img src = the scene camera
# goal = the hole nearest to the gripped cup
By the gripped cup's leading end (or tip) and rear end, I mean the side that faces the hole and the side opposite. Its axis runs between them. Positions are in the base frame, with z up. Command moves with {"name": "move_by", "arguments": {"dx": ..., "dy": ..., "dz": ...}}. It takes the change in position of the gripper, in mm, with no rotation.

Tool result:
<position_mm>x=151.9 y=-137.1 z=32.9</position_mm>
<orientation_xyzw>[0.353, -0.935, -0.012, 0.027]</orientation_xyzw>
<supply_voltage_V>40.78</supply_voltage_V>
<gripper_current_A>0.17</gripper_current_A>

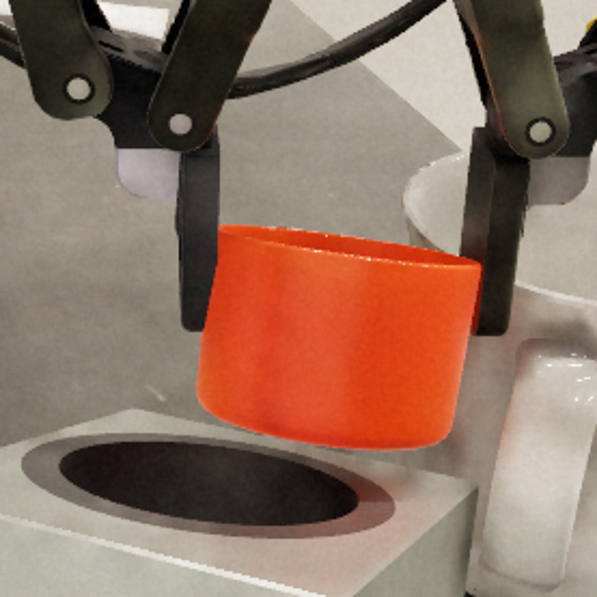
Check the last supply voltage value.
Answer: 40.78 V
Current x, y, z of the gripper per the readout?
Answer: x=151.9 y=-137.1 z=32.9
